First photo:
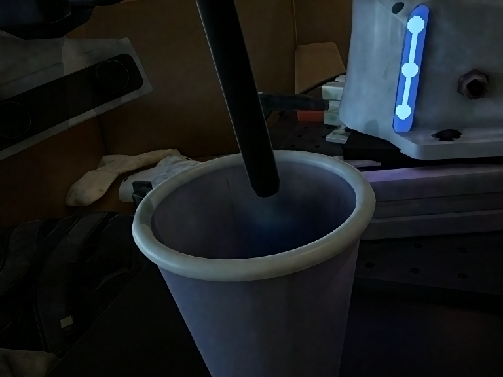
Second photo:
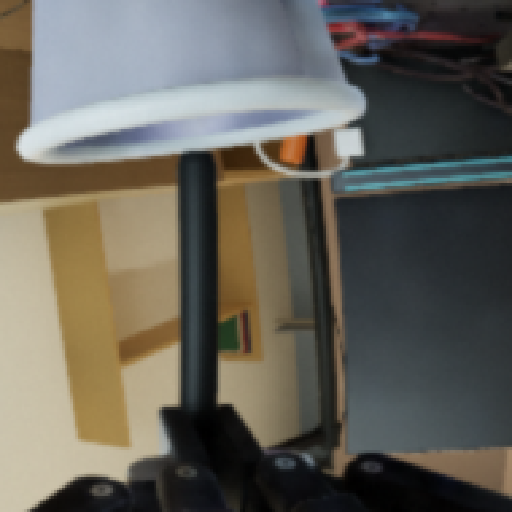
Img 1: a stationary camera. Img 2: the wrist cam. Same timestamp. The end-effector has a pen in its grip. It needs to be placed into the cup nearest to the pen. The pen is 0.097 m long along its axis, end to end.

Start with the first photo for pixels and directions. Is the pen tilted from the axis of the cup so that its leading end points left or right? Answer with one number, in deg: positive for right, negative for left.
+7

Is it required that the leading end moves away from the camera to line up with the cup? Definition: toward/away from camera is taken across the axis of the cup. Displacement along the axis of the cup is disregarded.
yes

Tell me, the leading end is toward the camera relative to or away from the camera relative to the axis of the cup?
toward

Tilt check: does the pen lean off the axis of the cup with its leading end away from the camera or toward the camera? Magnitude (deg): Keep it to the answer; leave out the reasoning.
away, 2 degrees

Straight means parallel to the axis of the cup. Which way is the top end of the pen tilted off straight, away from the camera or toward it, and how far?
Toward the camera, 2 degrees
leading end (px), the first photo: (267, 190)
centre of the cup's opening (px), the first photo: (250, 194)
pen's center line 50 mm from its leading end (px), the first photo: (230, 53)
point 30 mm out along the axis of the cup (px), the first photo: (239, 117)
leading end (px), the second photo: (196, 153)
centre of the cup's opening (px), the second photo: (193, 138)
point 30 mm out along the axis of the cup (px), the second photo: (209, 254)
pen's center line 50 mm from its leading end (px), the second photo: (198, 339)
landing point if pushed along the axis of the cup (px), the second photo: (194, 141)
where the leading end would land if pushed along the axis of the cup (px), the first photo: (268, 198)

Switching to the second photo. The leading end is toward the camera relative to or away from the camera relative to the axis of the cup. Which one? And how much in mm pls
away, 8 mm

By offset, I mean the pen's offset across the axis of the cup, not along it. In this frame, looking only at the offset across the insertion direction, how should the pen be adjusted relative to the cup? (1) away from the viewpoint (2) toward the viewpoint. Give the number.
2
